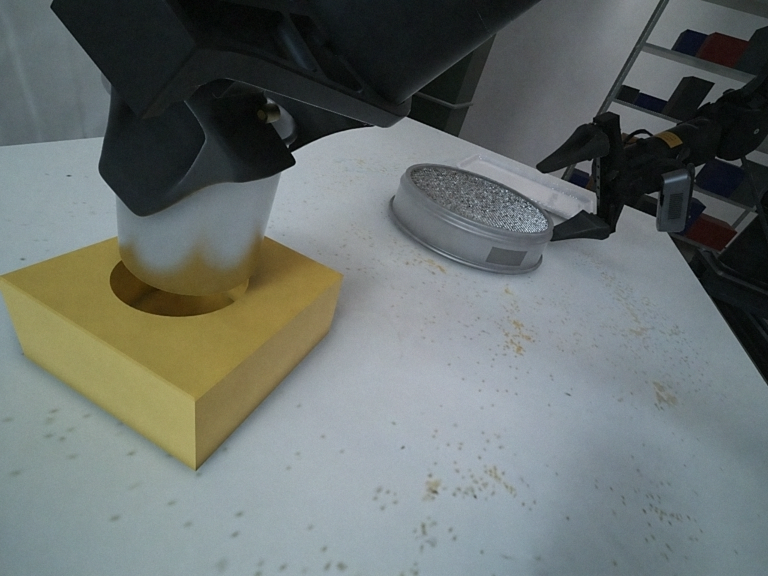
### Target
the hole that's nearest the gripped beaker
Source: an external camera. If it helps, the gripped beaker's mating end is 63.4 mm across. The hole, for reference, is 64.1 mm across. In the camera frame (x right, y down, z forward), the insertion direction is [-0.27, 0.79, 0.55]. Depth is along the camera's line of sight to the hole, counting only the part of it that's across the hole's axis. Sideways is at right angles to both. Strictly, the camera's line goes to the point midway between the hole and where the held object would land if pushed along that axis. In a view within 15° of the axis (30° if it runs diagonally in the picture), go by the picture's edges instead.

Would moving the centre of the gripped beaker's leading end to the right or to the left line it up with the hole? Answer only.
Left
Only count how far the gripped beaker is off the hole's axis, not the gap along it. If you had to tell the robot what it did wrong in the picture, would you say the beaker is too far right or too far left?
I'd say it's too far right.
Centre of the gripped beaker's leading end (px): (192, 256)
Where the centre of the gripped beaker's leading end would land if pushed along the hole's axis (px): (192, 275)
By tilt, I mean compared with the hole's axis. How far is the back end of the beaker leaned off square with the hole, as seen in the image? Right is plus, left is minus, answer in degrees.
5°
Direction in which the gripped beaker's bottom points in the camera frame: [-0.38, 0.72, 0.58]
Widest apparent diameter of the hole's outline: 139 px
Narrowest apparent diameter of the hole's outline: 73 px
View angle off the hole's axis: 54 degrees
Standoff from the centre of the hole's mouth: 12 mm
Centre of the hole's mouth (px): (184, 276)
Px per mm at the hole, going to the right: 2.1
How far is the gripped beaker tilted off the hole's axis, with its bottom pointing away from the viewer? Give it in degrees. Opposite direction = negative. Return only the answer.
+6
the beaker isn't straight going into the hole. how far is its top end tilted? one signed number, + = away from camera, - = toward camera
-6°
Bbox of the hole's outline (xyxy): [109, 243, 248, 316]
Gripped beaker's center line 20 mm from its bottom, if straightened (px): (192, 221)
